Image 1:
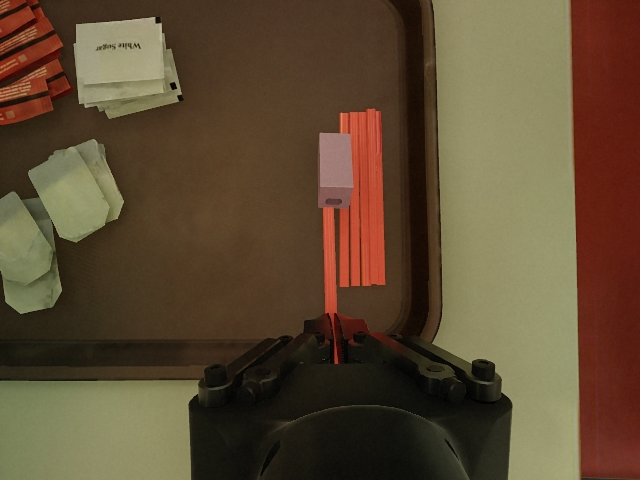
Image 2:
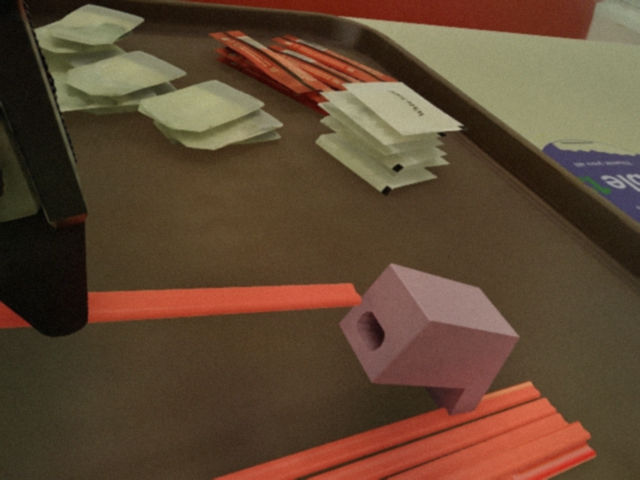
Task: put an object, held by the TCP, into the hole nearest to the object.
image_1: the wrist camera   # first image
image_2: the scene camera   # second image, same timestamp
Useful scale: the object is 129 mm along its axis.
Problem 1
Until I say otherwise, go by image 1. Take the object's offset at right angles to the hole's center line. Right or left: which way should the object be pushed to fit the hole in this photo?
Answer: It should be pushed to the right.

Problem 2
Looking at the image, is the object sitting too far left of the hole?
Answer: Yes

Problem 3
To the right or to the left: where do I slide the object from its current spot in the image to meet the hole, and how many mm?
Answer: To the right, 3 mm

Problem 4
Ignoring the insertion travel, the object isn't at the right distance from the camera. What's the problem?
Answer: It's too close to the camera.

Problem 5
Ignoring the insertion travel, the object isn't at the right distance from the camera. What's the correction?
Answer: Move it farther from the camera.

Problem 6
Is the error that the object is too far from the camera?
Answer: No

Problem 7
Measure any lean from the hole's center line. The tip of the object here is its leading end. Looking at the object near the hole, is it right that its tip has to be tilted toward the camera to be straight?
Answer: No

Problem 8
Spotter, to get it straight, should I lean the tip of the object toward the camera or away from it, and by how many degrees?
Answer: Away from the camera, 14°

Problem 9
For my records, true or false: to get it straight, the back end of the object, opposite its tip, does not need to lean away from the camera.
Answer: True
